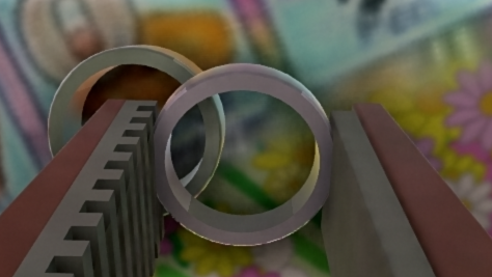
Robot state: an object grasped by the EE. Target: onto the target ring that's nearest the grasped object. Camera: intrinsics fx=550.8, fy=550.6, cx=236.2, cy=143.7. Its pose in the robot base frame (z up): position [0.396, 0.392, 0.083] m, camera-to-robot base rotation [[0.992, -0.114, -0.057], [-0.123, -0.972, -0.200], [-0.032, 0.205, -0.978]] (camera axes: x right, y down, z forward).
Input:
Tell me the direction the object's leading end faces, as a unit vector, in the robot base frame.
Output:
[0.01, 0.16, -0.99]

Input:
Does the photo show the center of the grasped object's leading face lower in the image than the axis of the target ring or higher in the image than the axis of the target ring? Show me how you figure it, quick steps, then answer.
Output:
Leading end at (242, 150), target ring at (133, 136)
Gap along the axis ≈ 2.1 mm
Pushed straight on, it lands at (242, 147)
Its miss has a component of 10.6 px down in the image
Scale that way ≈ 7.11 px/mm
Offset = 10.6 / 7.11 = 1.5 mm
So: lower

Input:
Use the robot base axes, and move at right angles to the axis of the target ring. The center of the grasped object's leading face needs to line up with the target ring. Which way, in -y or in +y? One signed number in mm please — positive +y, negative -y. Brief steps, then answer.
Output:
Move right ≈ -15.0 mm, along [0.99, -0.12, 0.00]
Move down in the image ≈ -1.5 mm, along [-0.12, -0.99, 0.00]
y: -15.0 × -0.12 + -1.5 × -0.99 = 3.3 mm
So: +3.3

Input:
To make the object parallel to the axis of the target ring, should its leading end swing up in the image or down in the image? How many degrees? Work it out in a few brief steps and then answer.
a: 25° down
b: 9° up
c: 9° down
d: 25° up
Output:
Leading end at (242, 150)
10 mm back along its center line: (241, 182)
If it were straight, that would be at (240, 169)
The difference has a component of 13.1 px down in the image
At about 8.29 px/mm, that's 13.1 / 8.29 = 1.6 mm
Its back end leans asin(1.6 / 10) = 9° that way, so its leading end points up in the image
So: c

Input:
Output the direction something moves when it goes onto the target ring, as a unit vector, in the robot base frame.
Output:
[0.00, 0.00, -1.00]

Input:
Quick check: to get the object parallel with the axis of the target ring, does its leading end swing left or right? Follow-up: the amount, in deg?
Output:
0°

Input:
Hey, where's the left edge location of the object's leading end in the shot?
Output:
(153, 150)

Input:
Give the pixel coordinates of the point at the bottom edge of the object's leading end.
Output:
(242, 229)

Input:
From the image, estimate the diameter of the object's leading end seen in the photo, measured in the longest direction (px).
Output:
179

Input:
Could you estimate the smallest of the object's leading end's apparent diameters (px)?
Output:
166

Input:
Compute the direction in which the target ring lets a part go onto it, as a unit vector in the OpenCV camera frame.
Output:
[0.03, -0.20, 0.98]

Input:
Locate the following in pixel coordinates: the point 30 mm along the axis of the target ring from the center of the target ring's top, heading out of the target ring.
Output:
(57, 203)

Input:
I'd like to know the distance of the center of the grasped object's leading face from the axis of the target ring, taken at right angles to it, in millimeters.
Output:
15.1
